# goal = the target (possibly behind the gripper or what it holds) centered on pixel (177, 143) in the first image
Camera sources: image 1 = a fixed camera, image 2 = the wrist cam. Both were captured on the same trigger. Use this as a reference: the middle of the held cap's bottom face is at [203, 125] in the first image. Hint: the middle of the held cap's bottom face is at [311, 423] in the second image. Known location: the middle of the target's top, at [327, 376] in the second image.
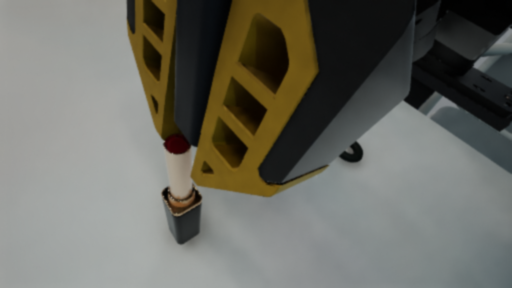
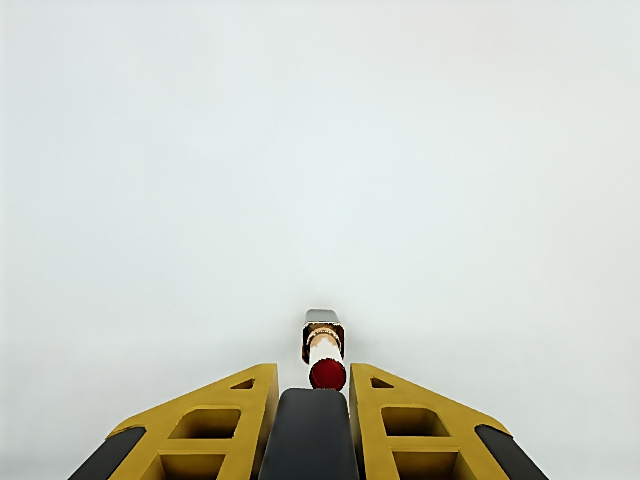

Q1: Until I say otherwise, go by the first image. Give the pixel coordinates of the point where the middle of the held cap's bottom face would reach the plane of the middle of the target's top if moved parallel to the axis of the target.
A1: [202, 141]
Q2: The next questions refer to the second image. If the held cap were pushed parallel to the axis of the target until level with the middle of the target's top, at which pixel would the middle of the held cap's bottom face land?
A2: [312, 408]
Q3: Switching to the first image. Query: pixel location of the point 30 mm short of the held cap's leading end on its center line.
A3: [217, 35]
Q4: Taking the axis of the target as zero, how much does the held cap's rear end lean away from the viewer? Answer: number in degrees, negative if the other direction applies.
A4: 1
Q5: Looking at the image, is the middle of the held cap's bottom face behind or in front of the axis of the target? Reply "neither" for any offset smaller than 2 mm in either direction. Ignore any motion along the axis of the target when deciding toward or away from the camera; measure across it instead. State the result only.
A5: neither
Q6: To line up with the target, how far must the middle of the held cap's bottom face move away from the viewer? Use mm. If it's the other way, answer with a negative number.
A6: -0.5
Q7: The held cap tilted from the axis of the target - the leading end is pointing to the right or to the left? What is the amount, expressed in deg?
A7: Left, 4°
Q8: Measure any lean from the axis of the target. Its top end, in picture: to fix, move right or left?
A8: left
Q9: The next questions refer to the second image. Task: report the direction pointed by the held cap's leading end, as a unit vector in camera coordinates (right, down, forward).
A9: [0.00, 0.02, 1.00]
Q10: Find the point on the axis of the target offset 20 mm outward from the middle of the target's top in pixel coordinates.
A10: [332, 408]
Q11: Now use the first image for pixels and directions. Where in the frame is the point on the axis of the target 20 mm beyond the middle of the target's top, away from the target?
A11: [173, 98]
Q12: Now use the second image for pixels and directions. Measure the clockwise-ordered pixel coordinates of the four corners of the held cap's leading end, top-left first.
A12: [279, 387], [347, 390], [344, 459], [276, 455]
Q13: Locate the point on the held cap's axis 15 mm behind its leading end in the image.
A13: [309, 465]
